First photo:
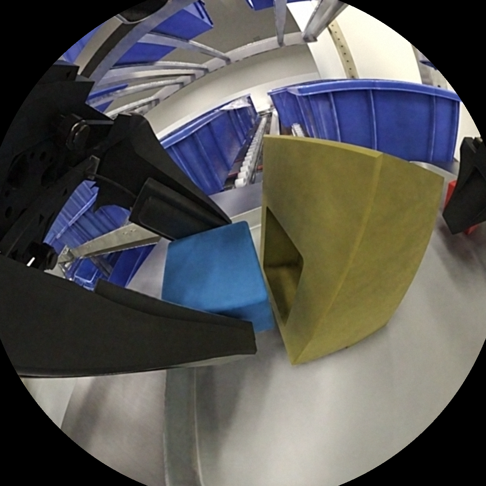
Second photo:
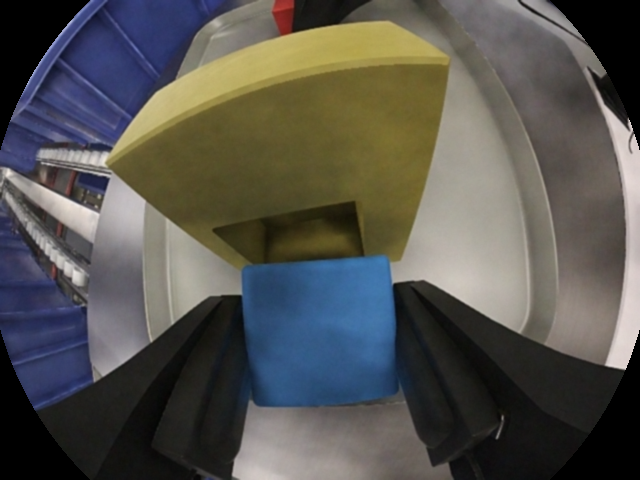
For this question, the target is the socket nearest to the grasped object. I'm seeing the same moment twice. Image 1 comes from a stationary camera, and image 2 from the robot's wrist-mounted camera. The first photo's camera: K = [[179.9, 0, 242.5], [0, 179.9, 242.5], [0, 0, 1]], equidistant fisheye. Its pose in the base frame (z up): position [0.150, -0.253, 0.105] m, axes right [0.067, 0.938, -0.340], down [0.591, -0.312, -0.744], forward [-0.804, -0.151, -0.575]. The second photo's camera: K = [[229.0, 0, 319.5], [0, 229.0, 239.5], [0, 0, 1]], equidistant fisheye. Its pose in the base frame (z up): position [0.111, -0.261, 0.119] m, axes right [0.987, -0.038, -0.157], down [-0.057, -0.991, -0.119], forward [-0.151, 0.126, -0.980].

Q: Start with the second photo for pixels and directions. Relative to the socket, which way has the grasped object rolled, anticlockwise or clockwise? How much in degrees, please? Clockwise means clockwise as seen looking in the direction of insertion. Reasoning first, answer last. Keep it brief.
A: Across its leading end, its midline runs from [257, 272] to [373, 263]
Matched to the socket, that would run from [260, 273] to [374, 261]
So it's rolled about 11° clockwise
Final answer: Clockwise, 11 degrees
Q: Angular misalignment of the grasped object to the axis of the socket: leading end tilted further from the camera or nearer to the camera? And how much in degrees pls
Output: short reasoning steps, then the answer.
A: If it were straight, the grasped object would be seen about 70° from end-on
It's seen about 83° from end-on
Its back end leans 83 - 70 = 13° further from the camera, so its leading end points nearer to the camera
Final answer: Nearer, 13 degrees
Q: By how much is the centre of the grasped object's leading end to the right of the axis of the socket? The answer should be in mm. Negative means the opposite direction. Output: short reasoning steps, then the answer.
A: Leading end at [315, 268], socket at [299, 247]
Gap along the axis ≈ 7.6 mm
Pushed straight in, it lands at [313, 246]
Its miss has a component of 14.2 px to the right
Scale that way ≈ 3.06 px/mm
Offset = 14.2 / 3.06 = 4.6 mm
Final answer: 4.6
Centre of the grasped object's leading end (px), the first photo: [262, 276]
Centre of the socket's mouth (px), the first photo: [276, 265]
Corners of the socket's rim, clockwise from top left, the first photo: [266, 204], [304, 260], [284, 328], [262, 267]
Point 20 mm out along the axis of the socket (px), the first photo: [232, 271]
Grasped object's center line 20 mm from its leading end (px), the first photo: [217, 287]
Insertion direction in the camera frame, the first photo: [0.99, -0.11, 0.12]
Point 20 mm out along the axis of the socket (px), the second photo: [302, 308]
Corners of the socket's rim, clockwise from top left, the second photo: [209, 229], [361, 199], [365, 259], [265, 273]
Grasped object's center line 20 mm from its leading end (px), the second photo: [320, 331]
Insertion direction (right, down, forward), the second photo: [-0.08, -0.89, 0.45]
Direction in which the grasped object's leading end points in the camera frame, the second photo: [-0.08, -0.97, 0.24]
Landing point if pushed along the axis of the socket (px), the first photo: [279, 274]
